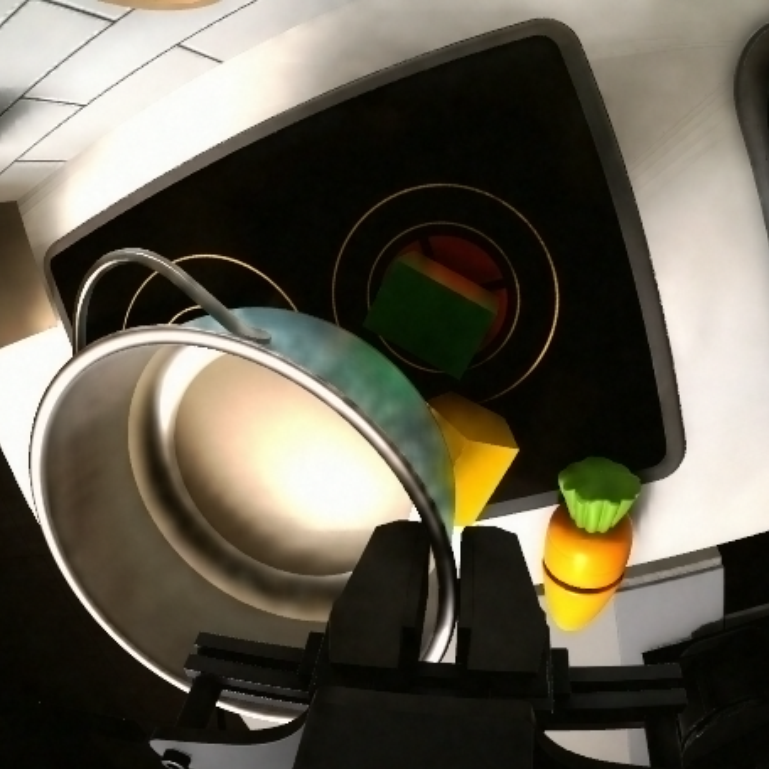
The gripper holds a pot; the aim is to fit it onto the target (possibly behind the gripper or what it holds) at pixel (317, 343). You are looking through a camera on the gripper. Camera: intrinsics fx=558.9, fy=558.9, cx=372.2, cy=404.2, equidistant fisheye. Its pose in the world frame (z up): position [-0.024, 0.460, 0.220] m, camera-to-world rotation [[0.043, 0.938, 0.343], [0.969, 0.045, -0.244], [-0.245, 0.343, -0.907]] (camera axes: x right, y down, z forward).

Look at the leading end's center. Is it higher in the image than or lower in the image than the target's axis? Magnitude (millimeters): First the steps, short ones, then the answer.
Leading end at (286, 471), target at (317, 343)
Gap along the axis ≈ 69.9 mm
Pushed straight on, it lands at (348, 398)
Its miss has a component of 52.7 px toward the bottom of the picture
Scale that way ≈ 2.24 px/mm
Offset = 52.7 / 2.24 = 23.5 mm
Final answer: 23.5 mm lower

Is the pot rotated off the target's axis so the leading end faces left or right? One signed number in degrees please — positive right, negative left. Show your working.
Leading end at (286, 471)
50 mm back along its center line: (213, 562)
If it were straight, that would be at (212, 559)
The difference has a component of 0.3 px right
At about 3.54 px/mm, that's 0.3 / 3.54 = 0.1 mm
Its tail end leans asin(0.1 / 50) = 0° that way
Final answer: 0

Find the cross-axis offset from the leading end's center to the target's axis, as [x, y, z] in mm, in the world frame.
[-24.1, -12.3, 0.0]

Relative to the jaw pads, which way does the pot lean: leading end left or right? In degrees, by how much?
4° right

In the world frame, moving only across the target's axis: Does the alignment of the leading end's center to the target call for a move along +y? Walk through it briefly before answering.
Move right ≈ -13.4 mm, along [0.04, 1.00, 0.00]
Move toward the bottom of the picture ≈ -23.5 mm, along [1.00, -0.04, 0.00]
y: -13.4 × 1.0 + -23.5 × -0.04 = -12.5 mm
Final answer: No
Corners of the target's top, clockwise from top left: (47, 260), (551, 29), (670, 463), (176, 556)
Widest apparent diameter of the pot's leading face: 300 px
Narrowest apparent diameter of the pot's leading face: 243 px
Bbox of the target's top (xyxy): [47, 29, 670, 556]
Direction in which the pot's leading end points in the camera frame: [0.24, -0.36, 0.90]
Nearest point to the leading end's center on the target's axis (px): (242, 398)
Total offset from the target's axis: 27.1 mm
